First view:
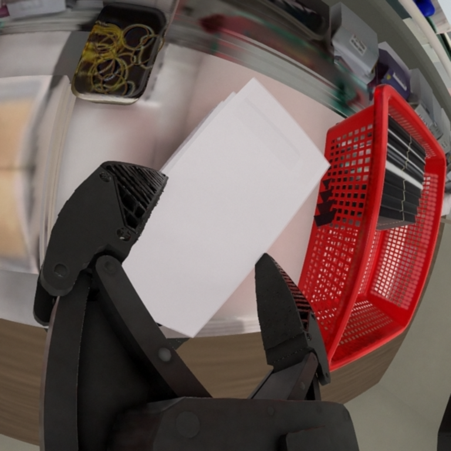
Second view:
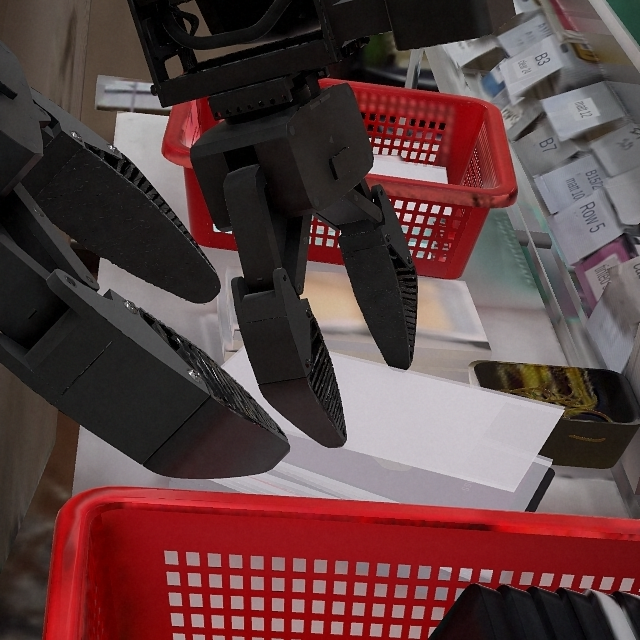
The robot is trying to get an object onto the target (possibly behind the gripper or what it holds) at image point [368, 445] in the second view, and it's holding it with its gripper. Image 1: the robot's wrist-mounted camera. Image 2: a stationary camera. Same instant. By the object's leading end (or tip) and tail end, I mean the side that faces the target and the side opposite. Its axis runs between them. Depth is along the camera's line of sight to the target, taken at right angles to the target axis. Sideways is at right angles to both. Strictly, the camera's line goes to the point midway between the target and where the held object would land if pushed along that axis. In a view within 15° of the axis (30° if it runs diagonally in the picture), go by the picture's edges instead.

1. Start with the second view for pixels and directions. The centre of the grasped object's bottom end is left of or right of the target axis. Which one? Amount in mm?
0 mm
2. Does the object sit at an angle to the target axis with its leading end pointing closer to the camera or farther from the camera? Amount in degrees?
1.4 degrees closer
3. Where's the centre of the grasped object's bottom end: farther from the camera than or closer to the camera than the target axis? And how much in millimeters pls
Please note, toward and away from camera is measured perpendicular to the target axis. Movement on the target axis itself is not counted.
1 mm farther
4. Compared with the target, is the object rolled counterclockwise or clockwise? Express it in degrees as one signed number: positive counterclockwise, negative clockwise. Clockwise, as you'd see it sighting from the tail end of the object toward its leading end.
-1.1
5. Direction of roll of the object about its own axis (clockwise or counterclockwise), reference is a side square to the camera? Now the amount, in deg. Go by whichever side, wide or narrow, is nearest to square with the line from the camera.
19.9 degrees clockwise
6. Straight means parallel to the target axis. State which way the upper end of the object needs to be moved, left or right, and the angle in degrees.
Right, 5.6 degrees
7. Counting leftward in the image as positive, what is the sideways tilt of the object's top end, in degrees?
5.6°
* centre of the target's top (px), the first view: [210, 215]
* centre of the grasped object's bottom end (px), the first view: [218, 220]
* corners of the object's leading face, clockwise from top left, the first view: [252, 77], [328, 165], [192, 336], [91, 286]
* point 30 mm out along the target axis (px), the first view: [224, 222]
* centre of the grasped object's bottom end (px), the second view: [374, 408]
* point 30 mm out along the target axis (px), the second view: [377, 395]
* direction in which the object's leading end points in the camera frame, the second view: [-0.04, 0.90, 0.44]
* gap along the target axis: 21 mm
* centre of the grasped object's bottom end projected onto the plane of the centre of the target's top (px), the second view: [367, 443]
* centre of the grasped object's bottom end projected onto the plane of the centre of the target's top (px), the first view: [208, 215]
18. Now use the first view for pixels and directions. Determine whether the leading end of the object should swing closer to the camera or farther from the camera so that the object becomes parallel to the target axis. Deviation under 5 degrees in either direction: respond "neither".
neither
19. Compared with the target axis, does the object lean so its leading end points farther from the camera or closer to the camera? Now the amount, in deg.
0.6 degrees farther
